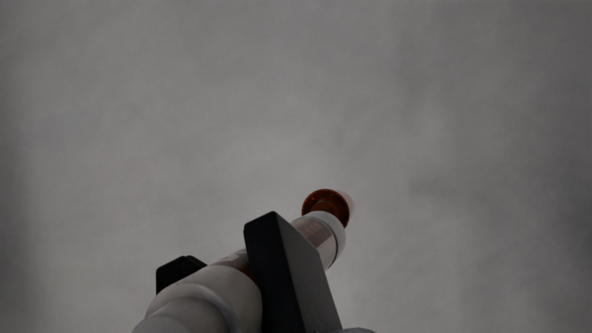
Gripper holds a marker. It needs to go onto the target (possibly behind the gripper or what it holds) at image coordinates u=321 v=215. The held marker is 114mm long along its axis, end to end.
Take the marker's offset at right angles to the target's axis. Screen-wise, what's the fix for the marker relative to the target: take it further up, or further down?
Take it further up on the screen.
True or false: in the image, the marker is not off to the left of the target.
True
